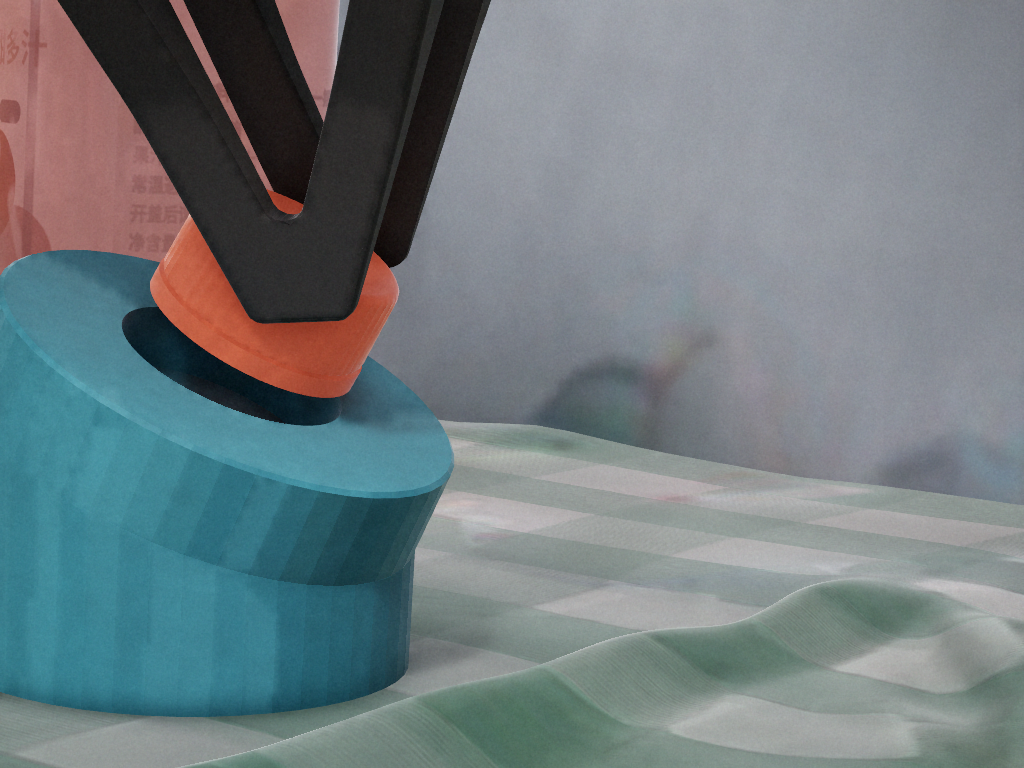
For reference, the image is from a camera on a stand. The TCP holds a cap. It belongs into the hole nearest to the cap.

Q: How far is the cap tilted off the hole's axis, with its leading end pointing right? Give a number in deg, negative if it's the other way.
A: -5
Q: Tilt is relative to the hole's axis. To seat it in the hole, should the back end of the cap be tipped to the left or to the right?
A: left
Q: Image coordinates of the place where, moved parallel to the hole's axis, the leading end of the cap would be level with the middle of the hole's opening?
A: (242, 354)
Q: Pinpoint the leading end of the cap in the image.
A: (252, 332)
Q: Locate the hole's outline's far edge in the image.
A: (248, 330)
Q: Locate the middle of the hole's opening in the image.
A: (233, 364)
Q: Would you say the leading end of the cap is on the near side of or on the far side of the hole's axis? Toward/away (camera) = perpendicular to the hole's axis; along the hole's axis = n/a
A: Far side
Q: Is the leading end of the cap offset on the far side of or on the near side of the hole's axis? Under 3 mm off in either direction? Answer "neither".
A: Far side
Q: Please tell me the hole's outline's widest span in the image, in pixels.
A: 236
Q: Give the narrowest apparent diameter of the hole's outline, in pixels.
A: 79
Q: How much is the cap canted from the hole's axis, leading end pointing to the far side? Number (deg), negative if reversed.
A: 1
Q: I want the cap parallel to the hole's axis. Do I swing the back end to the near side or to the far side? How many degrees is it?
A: 1° to the far side
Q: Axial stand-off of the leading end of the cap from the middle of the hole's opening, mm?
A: 3.7 mm
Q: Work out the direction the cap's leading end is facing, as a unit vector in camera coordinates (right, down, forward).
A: [-0.49, 0.82, 0.30]
